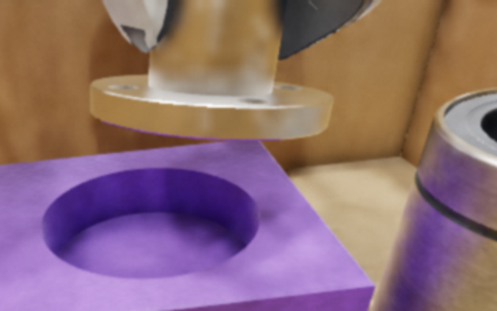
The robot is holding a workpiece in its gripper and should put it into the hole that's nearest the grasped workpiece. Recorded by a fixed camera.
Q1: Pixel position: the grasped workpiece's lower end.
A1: [206, 115]

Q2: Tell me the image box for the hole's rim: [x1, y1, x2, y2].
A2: [40, 168, 260, 278]

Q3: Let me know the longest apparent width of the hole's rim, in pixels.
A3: 220 px

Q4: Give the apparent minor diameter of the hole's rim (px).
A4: 110 px

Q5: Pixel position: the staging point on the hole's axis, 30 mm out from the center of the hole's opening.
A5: [143, 99]

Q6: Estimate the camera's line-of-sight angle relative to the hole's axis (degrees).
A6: 61 degrees

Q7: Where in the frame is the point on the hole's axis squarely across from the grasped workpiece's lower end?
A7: [144, 118]

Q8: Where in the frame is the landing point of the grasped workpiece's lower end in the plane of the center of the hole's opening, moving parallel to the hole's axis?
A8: [203, 213]

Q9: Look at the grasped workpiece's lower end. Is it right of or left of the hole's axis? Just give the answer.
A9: right

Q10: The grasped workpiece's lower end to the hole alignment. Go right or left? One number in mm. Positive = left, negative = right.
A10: 14.7

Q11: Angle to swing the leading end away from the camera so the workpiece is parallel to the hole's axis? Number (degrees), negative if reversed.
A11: 10

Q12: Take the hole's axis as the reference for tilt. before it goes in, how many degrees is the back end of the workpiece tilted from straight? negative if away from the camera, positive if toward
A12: -10°

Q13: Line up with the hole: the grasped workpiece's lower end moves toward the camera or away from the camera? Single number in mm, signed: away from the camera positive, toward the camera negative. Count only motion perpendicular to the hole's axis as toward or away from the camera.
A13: 0.2

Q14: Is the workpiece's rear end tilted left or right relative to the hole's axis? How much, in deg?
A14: right, 5 degrees

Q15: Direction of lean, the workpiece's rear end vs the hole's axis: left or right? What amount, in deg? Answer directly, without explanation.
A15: right, 5 degrees
